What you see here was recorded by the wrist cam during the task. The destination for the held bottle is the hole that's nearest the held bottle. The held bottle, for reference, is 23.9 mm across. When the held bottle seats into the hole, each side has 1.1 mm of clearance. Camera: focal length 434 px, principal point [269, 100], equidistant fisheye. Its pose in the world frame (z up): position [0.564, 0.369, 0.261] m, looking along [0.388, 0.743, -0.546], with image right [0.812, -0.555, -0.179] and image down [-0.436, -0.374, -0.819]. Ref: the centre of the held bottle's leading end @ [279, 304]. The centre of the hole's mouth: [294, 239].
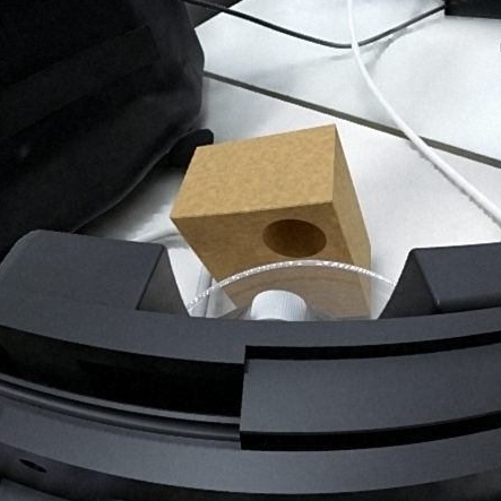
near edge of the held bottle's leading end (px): [281, 289]
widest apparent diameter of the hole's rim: 65 px
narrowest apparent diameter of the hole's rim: 38 px
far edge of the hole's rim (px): [291, 257]
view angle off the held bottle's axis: 56.3 degrees
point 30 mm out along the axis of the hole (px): [285, 304]
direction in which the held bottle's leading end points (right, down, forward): [0.12, -0.48, 0.87]
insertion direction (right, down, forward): [0.14, -0.57, 0.81]
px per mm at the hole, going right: 2.5
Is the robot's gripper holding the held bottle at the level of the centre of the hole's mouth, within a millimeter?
no
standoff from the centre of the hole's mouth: 23.4 mm
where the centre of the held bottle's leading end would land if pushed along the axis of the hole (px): [286, 257]
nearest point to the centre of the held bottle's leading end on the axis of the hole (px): [287, 288]
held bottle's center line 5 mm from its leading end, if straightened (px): [278, 315]
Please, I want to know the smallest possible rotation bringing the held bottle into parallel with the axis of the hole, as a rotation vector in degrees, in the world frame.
[4, -4, -2]
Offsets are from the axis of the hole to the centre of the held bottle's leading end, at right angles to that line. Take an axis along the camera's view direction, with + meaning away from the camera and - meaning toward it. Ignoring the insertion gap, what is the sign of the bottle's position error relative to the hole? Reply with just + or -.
+
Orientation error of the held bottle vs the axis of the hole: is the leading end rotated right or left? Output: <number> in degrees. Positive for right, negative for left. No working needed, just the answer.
-0.7
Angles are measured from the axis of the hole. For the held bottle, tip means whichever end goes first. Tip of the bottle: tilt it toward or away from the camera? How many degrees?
Toward, 5.9°
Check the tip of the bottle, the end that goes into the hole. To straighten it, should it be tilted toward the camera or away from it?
Toward the camera
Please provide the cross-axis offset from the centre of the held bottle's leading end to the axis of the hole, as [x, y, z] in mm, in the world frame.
[3.7, -3.4, 12.6]
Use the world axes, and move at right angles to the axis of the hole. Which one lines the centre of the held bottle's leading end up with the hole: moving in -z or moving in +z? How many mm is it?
+z, 12.6 mm
